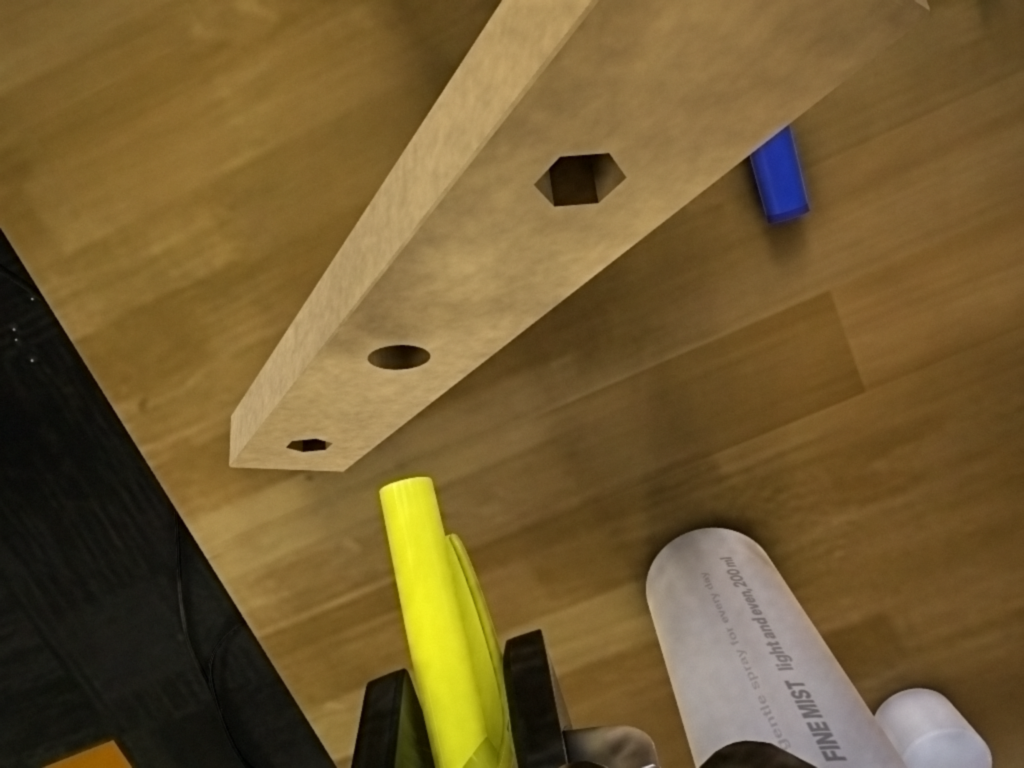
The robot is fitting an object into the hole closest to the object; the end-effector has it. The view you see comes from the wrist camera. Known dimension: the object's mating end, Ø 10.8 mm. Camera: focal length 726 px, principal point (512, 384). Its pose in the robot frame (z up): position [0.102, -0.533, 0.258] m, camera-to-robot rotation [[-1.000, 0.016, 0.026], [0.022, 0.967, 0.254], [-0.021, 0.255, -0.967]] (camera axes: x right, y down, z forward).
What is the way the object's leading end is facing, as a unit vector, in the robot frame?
[0.25, -0.81, -0.53]

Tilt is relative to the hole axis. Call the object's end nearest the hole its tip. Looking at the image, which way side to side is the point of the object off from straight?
Left

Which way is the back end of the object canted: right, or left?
It's canted right.

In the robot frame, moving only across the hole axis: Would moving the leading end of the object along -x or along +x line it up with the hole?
+x

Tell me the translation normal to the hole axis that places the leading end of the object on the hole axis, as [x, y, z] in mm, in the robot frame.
[1.2, 4.5, -6.2]

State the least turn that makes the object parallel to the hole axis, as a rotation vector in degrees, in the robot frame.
[2, 5, -7]

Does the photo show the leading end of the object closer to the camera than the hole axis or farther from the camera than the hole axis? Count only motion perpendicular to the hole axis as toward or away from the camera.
Closer

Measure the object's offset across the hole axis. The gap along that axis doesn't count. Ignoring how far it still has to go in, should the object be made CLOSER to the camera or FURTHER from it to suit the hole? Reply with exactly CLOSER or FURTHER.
FURTHER
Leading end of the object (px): (405, 484)
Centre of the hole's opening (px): (399, 357)
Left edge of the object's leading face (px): (378, 490)
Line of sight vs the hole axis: 67°
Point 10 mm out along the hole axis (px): (401, 399)
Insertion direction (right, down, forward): [-0.10, -0.93, 0.35]
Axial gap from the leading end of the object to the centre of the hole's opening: 31.0 mm
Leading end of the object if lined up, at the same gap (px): (405, 493)
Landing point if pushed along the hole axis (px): (398, 343)
